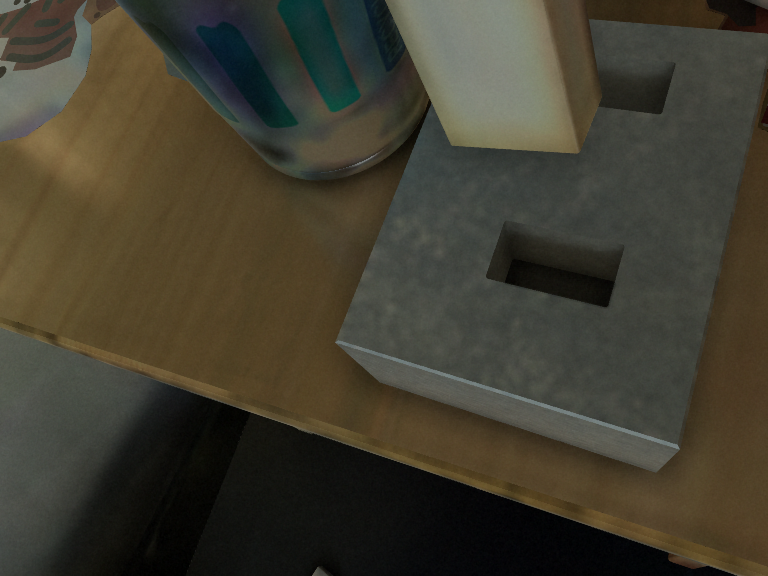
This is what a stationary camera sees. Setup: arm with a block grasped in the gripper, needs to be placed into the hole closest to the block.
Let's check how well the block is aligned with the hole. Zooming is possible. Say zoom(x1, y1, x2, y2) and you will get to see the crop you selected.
zoom(280, 0, 730, 450)
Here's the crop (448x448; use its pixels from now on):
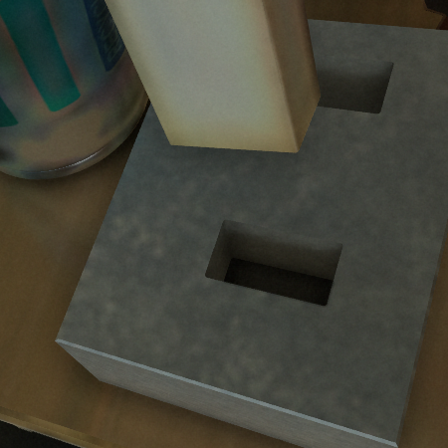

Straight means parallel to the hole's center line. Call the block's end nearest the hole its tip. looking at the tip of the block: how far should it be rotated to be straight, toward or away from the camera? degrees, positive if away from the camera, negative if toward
+10°

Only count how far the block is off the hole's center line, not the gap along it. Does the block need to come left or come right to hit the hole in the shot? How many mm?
Right, 3.4 mm

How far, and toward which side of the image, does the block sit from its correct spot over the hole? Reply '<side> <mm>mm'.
left 3.4mm

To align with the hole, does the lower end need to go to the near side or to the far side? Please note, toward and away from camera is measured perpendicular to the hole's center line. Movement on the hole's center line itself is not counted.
near side

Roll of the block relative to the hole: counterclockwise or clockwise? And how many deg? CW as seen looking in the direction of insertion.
clockwise, 2°

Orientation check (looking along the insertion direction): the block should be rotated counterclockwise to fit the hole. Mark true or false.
True

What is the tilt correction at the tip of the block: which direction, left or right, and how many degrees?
Left, 8°
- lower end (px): (242, 122)
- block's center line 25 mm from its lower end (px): (208, 12)
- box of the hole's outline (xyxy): [204, 219, 343, 306]
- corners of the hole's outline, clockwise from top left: (223, 219), (343, 243), (326, 306), (204, 276)
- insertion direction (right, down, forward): [0.26, 0.37, 0.89]
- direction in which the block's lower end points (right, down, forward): [0.39, 0.51, 0.76]
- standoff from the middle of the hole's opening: 29.8 mm
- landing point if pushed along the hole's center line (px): (251, 198)
